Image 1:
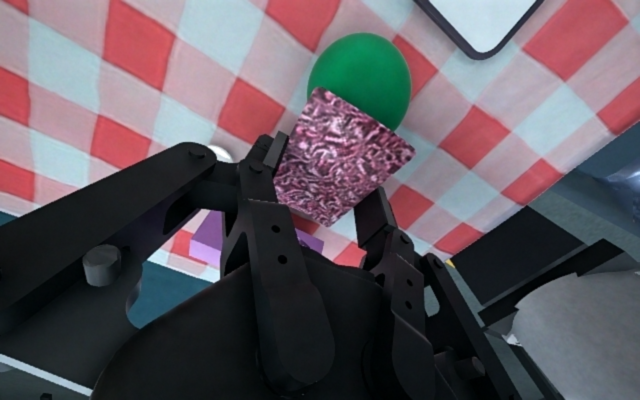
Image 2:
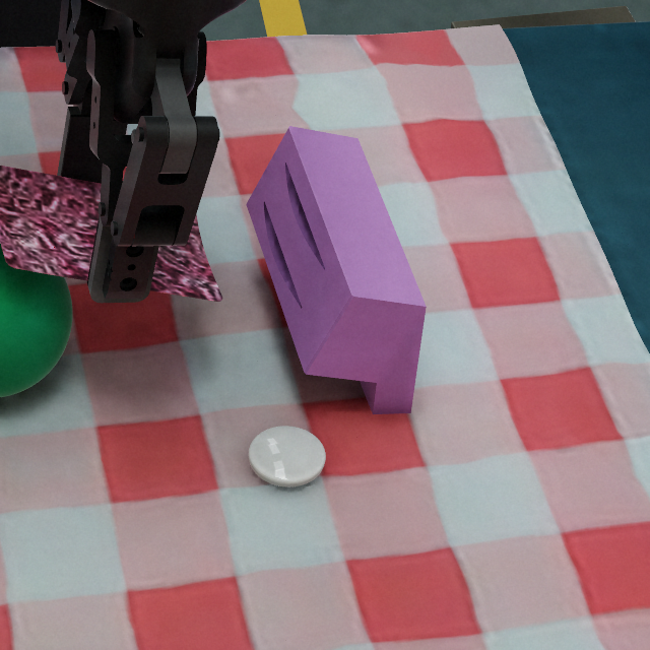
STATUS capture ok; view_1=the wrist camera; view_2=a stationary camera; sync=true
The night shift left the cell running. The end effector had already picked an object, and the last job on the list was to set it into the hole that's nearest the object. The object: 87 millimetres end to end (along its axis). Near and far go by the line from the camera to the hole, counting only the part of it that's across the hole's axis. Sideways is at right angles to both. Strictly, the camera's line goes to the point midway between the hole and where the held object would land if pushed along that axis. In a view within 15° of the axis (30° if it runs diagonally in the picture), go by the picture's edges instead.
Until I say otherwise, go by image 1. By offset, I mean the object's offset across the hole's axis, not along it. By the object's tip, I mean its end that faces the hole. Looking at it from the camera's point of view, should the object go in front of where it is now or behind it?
front
